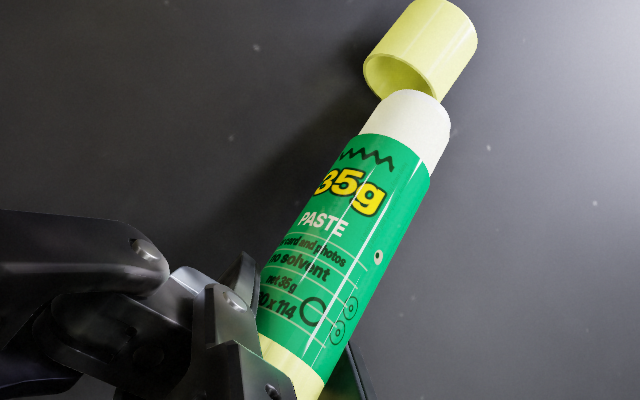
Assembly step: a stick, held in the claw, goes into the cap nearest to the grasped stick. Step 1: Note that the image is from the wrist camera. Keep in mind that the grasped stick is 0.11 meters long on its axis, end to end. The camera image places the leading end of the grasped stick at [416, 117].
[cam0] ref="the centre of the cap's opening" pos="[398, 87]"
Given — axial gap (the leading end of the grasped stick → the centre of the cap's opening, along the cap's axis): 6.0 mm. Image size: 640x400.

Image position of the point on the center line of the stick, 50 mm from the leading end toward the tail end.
[351, 226]

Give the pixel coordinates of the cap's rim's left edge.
[366, 64]

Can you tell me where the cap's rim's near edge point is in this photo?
[411, 67]

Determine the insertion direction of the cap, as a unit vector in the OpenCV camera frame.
[0.57, -0.77, 0.28]

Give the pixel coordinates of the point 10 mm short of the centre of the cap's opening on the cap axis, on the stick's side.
[383, 107]

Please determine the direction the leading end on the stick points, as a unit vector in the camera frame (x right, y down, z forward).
[0.48, -0.73, 0.48]

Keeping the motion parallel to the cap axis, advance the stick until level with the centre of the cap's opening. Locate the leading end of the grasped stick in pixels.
[425, 105]

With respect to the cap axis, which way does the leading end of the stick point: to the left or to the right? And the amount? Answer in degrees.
left, 3 degrees

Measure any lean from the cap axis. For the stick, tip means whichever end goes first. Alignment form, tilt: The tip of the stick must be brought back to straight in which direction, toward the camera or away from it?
The tip must be brought back 12° toward the camera.

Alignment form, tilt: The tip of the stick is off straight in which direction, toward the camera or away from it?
The tip is off straight by 12° away from the camera.
